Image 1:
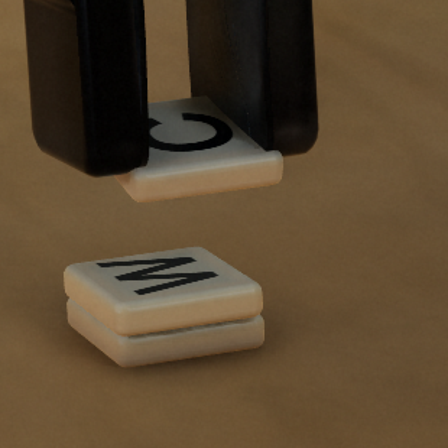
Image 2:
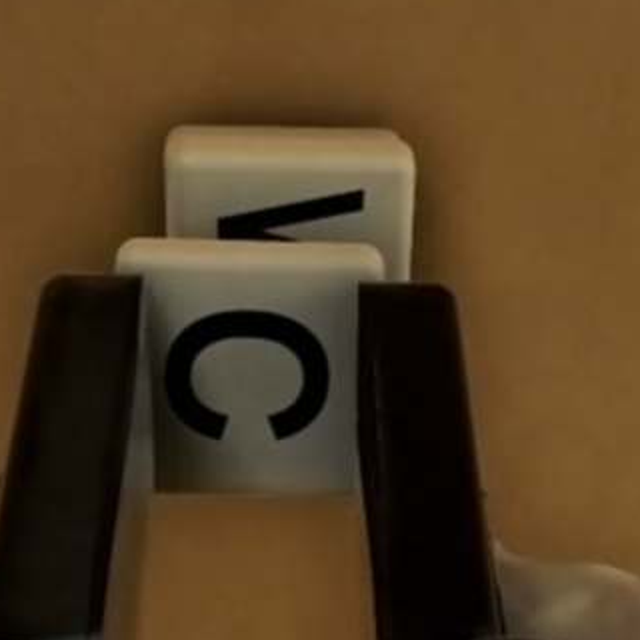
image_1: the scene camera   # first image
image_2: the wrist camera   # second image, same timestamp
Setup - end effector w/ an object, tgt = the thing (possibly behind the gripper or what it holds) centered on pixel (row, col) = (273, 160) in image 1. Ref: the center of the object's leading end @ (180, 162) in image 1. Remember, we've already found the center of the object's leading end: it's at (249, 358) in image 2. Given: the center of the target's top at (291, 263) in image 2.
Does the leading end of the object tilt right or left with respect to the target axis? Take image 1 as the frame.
left
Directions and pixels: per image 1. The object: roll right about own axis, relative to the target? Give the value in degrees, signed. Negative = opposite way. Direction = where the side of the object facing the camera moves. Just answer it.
-1
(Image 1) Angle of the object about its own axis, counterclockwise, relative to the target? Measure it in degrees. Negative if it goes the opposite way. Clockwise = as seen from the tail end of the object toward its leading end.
-1
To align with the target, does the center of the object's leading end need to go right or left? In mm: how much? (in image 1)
2.9 mm left
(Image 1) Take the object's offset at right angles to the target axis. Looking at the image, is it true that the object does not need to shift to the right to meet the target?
Yes
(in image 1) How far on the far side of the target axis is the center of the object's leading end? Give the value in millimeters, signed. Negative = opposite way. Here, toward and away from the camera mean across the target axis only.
1.0
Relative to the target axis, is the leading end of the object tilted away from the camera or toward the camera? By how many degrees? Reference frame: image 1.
11 degrees away
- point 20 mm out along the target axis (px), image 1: (153, 111)
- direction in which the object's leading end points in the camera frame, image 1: [0.02, 0.92, 0.39]
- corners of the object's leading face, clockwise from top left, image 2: (117, 233), (383, 240), (372, 477), (119, 472)
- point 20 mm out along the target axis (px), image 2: (290, 414)
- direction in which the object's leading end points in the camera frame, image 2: [-0.07, -0.37, 0.93]
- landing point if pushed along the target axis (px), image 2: (252, 261)
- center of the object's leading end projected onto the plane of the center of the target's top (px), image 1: (184, 270)
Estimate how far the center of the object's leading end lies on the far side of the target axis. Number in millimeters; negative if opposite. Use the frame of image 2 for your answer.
-0.1
